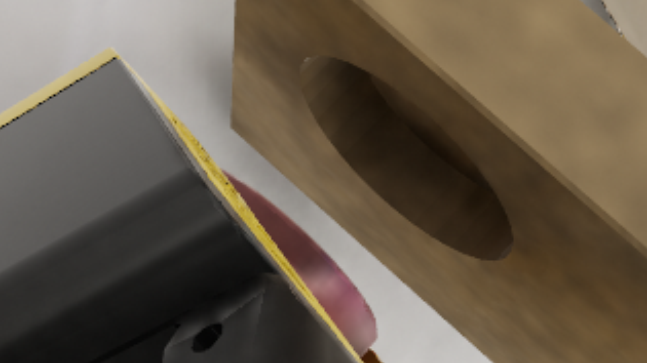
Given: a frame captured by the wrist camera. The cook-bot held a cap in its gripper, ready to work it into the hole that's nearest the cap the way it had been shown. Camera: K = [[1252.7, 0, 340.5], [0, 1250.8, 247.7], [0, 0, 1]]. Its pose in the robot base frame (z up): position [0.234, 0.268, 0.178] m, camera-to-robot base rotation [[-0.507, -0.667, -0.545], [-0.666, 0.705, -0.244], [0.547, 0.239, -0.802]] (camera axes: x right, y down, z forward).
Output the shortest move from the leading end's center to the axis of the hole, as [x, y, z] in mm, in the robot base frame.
[0.2, 0.0, 6.0]
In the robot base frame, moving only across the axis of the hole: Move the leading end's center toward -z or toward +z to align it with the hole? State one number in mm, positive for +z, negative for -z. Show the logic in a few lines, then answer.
Move to the right ≈ 3.0 mm, along [-0.84, 0.00, 0.54]
Move further from the camera ≈ -5.2 mm, along [-0.54, 0.00, -0.84]
z: 3.0 × 0.54 + -5.2 × -0.84 = 6.0 mm
So: +6.0
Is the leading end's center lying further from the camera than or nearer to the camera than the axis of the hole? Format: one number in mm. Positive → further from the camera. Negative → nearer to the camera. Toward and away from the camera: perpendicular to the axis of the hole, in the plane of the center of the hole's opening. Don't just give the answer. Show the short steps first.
Leading end at [285, 249], hole at [403, 161]
Gap along the axis ≈ 17.4 mm
Pushed straight in, it lands at [376, 154]
Its miss has a component of 12.9 px further from the camera
Scale that way ≈ 2.5 px/mm
Offset = 12.9 / 2.5 = 5.2 mm
So: +5.2
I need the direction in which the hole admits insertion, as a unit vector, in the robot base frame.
[0.00, -1.00, 0.00]
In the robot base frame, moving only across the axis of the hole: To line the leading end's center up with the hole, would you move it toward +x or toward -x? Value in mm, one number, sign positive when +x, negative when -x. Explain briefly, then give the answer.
Move to the right ≈ 3.0 mm, along [-0.84, 0.00, 0.54]
Move further from the camera ≈ -5.2 mm, along [-0.54, 0.00, -0.84]
x: 3.0 × -0.84 + -5.2 × -0.54 = 0.3 mm
So: +0.3
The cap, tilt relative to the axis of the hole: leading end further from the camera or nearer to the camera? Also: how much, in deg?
1 deg nearer
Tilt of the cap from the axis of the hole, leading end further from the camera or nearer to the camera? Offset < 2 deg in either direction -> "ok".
ok
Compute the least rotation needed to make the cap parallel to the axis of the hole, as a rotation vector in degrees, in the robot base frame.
[0, 0, -1]
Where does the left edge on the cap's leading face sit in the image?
[192, 161]
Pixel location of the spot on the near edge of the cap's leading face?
[304, 228]
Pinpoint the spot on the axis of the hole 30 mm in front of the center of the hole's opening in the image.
[239, 333]
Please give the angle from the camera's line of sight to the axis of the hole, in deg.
71
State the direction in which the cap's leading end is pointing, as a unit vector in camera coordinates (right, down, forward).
[0.66, -0.71, 0.23]
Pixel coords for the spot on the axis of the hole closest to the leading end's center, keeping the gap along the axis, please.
[309, 259]
